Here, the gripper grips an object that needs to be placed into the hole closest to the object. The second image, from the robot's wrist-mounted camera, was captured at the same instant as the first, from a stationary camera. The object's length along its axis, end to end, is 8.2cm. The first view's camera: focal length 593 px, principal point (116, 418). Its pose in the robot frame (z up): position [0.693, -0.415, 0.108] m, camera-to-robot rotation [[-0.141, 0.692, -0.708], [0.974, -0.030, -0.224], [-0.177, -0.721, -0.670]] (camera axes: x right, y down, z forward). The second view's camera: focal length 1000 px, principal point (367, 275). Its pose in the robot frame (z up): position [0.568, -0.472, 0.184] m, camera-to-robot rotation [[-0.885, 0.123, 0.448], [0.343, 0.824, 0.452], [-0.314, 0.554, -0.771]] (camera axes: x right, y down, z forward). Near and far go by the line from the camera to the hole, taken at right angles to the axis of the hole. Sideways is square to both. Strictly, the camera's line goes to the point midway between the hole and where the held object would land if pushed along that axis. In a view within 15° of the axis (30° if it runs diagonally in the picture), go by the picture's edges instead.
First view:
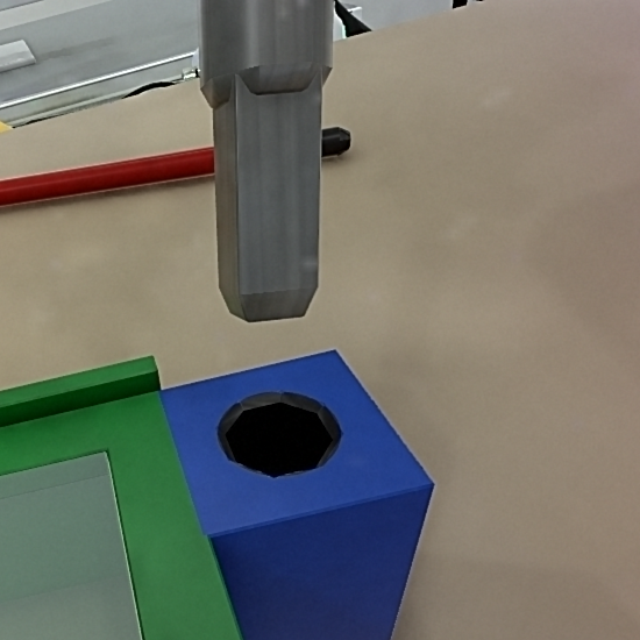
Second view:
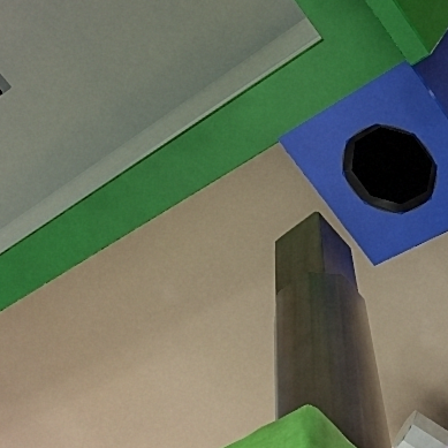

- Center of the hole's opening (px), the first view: (277, 430)
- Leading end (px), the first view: (266, 316)
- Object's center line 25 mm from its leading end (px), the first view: (263, 41)
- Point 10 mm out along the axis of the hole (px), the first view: (278, 373)
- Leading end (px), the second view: (312, 237)
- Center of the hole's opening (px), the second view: (388, 170)
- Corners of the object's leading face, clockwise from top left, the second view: (277, 234), (315, 206), (345, 240), (308, 267)
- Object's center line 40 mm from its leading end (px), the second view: (326, 392)
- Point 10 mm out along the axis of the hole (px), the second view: (369, 200)
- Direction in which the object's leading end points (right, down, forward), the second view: [-0.09, -0.46, 0.88]
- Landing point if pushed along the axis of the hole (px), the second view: (359, 167)
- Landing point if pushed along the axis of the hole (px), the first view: (267, 457)
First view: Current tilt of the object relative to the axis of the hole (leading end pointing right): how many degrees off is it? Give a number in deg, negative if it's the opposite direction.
0
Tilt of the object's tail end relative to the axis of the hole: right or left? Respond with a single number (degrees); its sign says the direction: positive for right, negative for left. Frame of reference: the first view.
0
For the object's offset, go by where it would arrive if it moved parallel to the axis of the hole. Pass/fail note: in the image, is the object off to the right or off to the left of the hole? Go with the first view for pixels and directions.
Off to the left
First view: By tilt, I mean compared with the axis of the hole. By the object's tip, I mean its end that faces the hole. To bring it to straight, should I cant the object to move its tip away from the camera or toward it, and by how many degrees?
Tip away from the camera, 25°
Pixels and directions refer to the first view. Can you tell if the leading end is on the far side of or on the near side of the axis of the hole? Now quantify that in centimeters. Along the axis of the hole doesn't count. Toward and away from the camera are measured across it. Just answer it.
Near side, 0.48 cm
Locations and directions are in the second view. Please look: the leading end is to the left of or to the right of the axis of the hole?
Left
